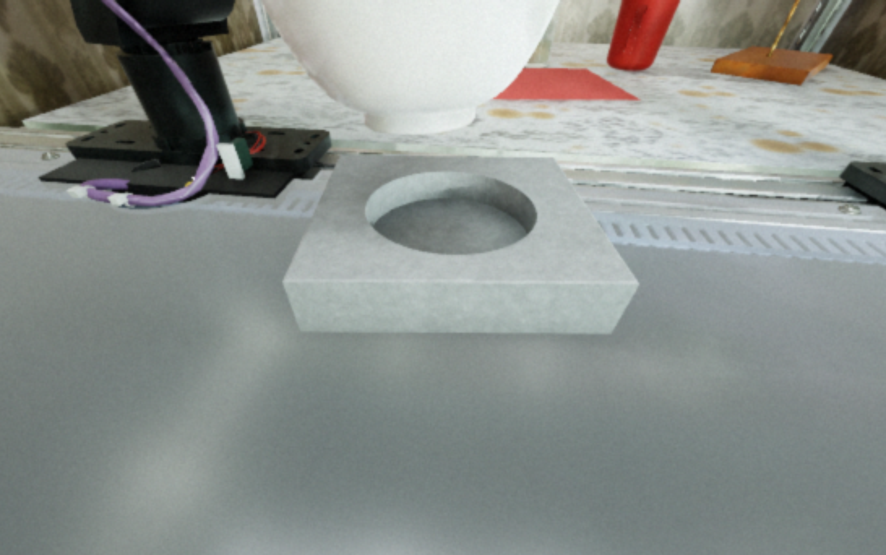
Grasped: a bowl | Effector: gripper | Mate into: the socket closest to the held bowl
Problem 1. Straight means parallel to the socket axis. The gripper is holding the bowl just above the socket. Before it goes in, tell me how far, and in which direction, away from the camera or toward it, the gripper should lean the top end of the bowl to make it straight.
3.5 degrees, toward the camera
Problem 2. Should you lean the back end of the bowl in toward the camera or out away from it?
toward
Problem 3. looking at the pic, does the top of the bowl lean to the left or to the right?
left
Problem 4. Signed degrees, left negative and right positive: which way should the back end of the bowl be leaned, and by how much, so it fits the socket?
+3.3°
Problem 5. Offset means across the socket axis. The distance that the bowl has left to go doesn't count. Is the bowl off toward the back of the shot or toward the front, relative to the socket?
Toward the back
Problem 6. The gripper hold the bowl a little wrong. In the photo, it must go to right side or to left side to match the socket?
Right side
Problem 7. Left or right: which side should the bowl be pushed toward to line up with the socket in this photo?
right
